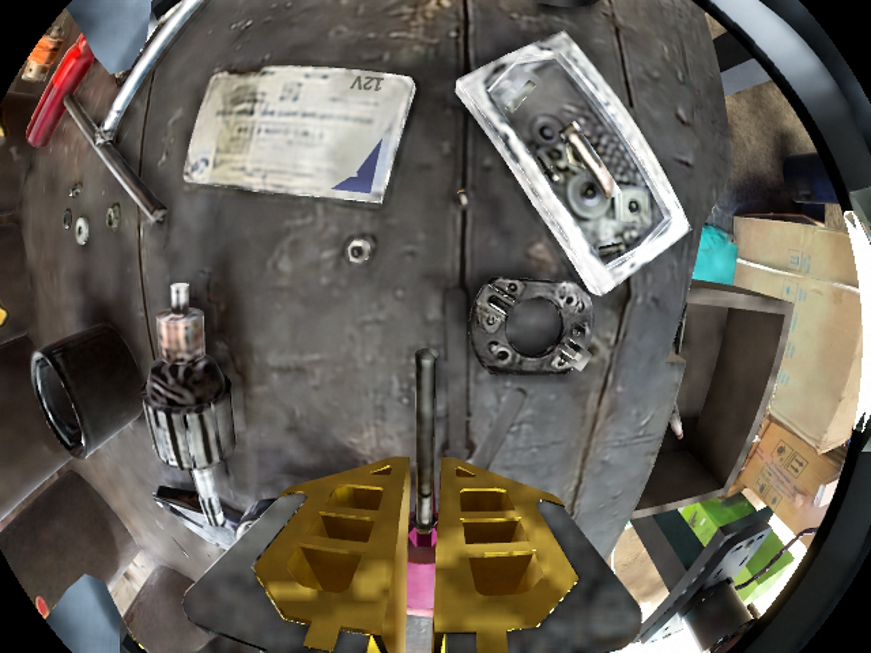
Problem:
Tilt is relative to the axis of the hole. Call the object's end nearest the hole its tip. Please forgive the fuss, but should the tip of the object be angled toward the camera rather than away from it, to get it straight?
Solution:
Yes
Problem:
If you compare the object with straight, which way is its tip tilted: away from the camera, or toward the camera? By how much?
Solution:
Away from the camera, 11 degrees
